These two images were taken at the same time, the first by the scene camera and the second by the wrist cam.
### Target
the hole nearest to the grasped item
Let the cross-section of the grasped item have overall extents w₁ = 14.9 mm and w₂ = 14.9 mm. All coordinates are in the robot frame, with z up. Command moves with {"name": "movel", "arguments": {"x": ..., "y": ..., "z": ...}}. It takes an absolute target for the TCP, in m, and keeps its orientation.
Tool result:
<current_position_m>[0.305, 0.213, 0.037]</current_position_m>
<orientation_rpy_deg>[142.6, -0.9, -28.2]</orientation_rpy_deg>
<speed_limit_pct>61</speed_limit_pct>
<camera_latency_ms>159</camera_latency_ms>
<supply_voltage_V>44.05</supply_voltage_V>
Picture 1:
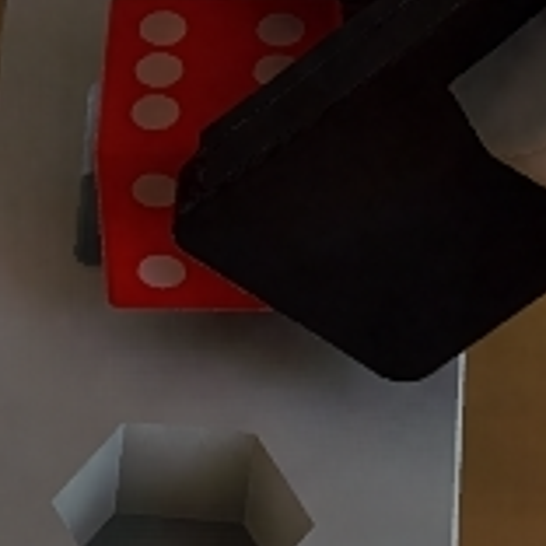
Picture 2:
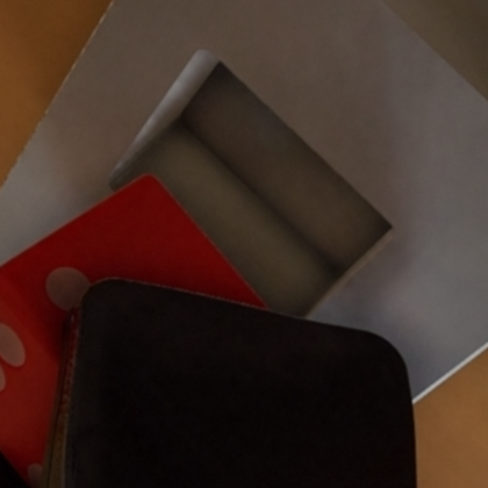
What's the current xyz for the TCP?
[0.305, 0.213, 0.037]
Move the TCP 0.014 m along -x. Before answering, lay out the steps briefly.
Now at [0.305, 0.213, 0.037]
Move by [-0.014, 0.000, 0.000]
x: 0.305 - 0.014 = 0.291
y: 0.213 + 0.000 = 0.213
z: 0.037 + 0.000 = 0.037
Final answer: {"name": "movel", "arguments": {"x": 0.291, "y": 0.213, "z": 0.037}}
